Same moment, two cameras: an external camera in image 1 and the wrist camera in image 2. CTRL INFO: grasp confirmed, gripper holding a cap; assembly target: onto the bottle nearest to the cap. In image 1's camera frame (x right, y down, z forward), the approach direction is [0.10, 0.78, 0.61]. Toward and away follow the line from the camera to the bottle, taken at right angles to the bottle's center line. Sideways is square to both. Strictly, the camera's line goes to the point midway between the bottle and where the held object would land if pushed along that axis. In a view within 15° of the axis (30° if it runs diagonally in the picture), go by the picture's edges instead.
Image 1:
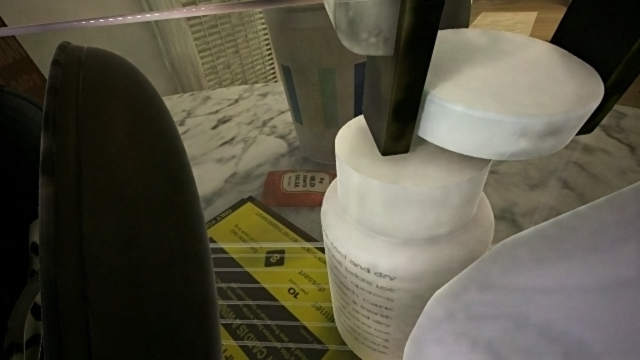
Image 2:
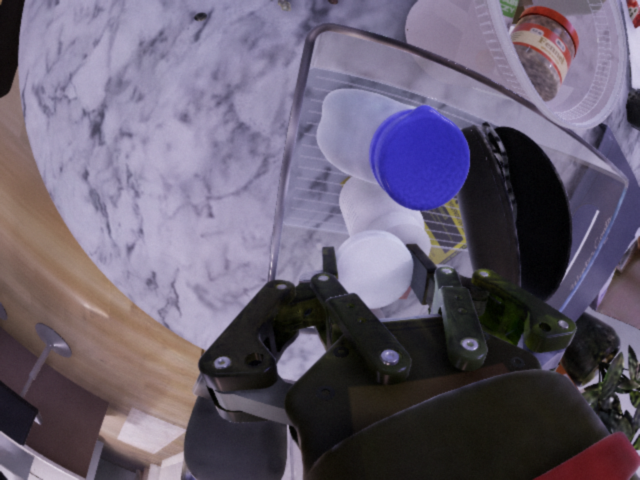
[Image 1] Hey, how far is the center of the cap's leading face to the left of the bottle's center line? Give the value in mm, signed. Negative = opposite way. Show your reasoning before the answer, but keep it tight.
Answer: Leading end at (475, 103), bottle at (409, 138)
Gap along the axis ≈ 5.1 mm
Pushed straight on, it lands at (471, 120)
Its miss has a component of 57.7 px right
Scale that way ≈ 3.85 px/mm
Offset = 57.7 / 3.85 = 15.0 mm
Answer: -15.0
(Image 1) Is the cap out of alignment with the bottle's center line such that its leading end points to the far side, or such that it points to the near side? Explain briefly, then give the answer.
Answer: Leading end at (475, 103)
10 mm back along its center line: (489, 68)
If it were straight, that would be at (484, 66)
The difference has a component of 1.5 px to the near side
At about 1.33 px/mm, that's 1.5 / 1.33 = 1.1 mm
Its back end leans asin(1.1 / 10) = 6° that way, so its leading end points to the far side
Answer: Far side
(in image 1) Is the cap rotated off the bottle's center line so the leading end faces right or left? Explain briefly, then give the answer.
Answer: Leading end at (475, 103)
10 mm back along its center line: (489, 68)
If it were straight, that would be at (484, 66)
The difference has a component of 5.6 px right
At about 4.44 px/mm, that's 5.6 / 4.44 = 1.3 mm
Its back end leans asin(1.3 / 10) = 7° that way, so its leading end points left
Answer: Left
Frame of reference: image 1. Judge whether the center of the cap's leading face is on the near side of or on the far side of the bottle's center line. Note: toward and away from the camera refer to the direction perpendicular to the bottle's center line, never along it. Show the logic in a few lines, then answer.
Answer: Image 1: leading end at (475, 103), bottle at (409, 138)
Image 2: leading end at (371, 266), bottle at (400, 253)
Let g be the gap along the axis, d the offset away from image 1's camera, and s the offset to the right in image 1
s ≈ 15.0 mm
In image 1 it looks 10.5 mm out along the axis: 0.86 g + 0.51 d - 0.05 s = 10.5
In image 2 it looks -19.1 mm across the axis (right is positive): -0.88 d - 0.47 s = -19.1
Solving: g = 5.0 mm, d = 13.7 mm
Answer: Far side
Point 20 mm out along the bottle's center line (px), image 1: (417, 63)
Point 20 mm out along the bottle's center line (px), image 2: (411, 272)
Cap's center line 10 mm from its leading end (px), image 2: (374, 274)
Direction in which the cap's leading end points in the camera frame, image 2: [-0.02, -0.36, 0.93]
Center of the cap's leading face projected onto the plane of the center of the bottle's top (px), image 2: (369, 261)
